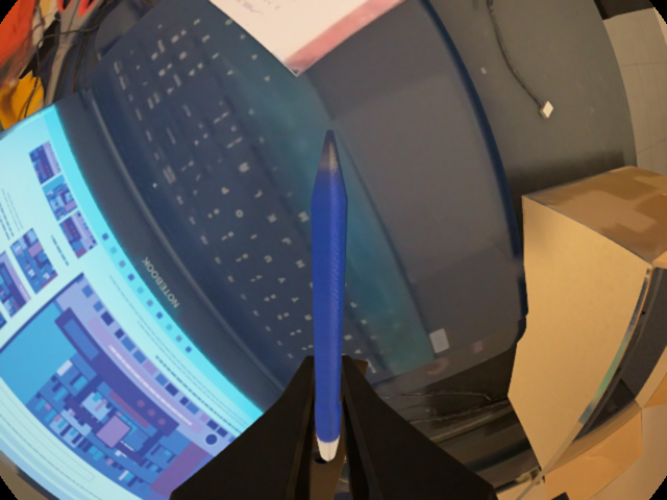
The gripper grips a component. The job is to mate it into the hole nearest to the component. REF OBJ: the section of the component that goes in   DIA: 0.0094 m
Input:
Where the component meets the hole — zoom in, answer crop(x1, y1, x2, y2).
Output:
crop(270, 390, 380, 500)
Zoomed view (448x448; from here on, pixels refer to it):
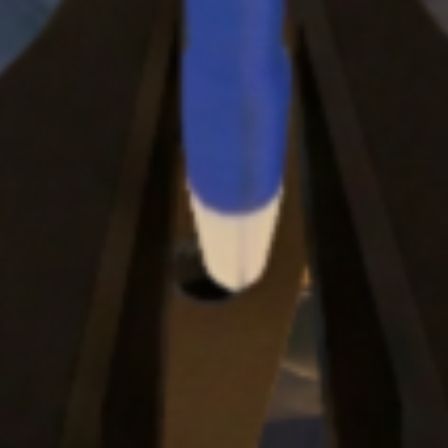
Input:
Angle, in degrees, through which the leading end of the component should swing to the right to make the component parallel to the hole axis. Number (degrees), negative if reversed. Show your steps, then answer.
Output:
Leading end at (235, 282)
50 mm back along its center line: (235, 117)
If it were straight, that would be at (264, 117)
The difference has a component of 28.5 px to the left
At about 8.9 px/mm, that's 28.5 / 8.9 = 3.2 mm
Its rear end leans asin(3.2 / 50) = 4° that way, so its leading end points to the right
Answer: -4
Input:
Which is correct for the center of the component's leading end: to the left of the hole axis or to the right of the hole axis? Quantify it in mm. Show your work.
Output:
Leading end at (235, 282), hole at (209, 271)
Gap along the axis ≈ 0.3 mm
Pushed straight in, it lands at (235, 282)
Its miss has a component of 27.6 px to the right
Scale that way ≈ 6.89 px/mm
Offset = 27.6 / 6.89 = 4.0 mm
Answer: Right, 4.0 mm
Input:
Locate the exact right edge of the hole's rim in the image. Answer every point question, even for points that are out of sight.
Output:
(245, 275)
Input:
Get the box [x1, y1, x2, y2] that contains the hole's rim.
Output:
[172, 241, 245, 301]
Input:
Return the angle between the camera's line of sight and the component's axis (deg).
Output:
23°
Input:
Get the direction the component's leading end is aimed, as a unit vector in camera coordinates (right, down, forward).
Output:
[-0.01, 0.92, 0.40]
